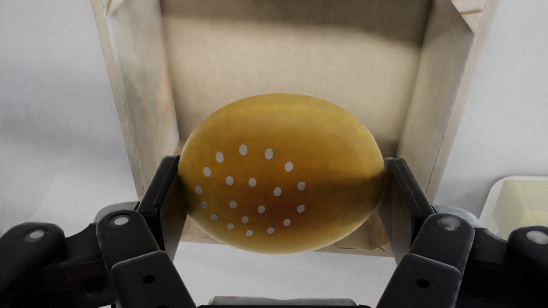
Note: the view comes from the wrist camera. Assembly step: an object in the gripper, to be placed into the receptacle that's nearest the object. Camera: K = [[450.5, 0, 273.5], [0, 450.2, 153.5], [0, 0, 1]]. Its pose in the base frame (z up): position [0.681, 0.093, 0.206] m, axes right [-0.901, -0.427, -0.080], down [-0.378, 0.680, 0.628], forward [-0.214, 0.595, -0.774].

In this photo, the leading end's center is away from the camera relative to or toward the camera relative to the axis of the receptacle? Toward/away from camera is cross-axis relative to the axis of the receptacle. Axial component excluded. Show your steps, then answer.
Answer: Leading end at (280, 172), receptacle at (282, 141)
Gap along the axis ≈ 25.8 mm
Pushed straight in, it lands at (284, 129)
Its miss has a component of 12.6 px toward the camera
Scale that way ≈ 2.03 px/mm
Offset = 12.6 / 2.03 = 6.2 mm
=> toward
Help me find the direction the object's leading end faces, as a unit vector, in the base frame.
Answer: [0.09, -0.01, -1.00]
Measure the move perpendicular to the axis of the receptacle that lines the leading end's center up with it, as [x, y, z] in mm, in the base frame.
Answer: [-1.8, 6.0, 0.0]
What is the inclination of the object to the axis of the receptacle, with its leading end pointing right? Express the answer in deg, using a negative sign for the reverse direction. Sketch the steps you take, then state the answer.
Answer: Leading end at (280, 172)
10 mm back along its center line: (280, 193)
If it were straight, that would be at (278, 192)
The difference has a component of 2.5 px right
At about 3.04 px/mm, that's 2.5 / 3.04 = 0.8 mm
Its tail end leans asin(0.8 / 10) = 5° that way, so its leading end points left
=> -5
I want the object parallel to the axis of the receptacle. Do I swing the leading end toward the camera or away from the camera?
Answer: away
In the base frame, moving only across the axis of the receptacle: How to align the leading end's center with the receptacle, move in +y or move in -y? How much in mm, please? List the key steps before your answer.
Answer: Move right ≈ -0.5 mm, along [-0.93, -0.36, 0.00]
Move away from the camera ≈ 6.2 mm, along [-0.36, 0.93, 0.00]
y: -0.5 × -0.36 + 6.2 × 0.93 = 5.9 mm
=> +y, 5.9 mm
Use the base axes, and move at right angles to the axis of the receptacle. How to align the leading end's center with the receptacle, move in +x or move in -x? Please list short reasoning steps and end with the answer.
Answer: Move right ≈ -0.5 mm, along [-0.93, -0.36, 0.00]
Move away from the camera ≈ 6.2 mm, along [-0.36, 0.93, 0.00]
x: -0.5 × -0.93 + 6.2 × -0.36 = -1.8 mm
=> -x
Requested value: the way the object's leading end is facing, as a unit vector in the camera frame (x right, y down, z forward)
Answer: [0.00, -0.66, 0.75]
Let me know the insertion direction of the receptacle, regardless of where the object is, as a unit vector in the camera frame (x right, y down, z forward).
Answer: [0.08, -0.63, 0.77]
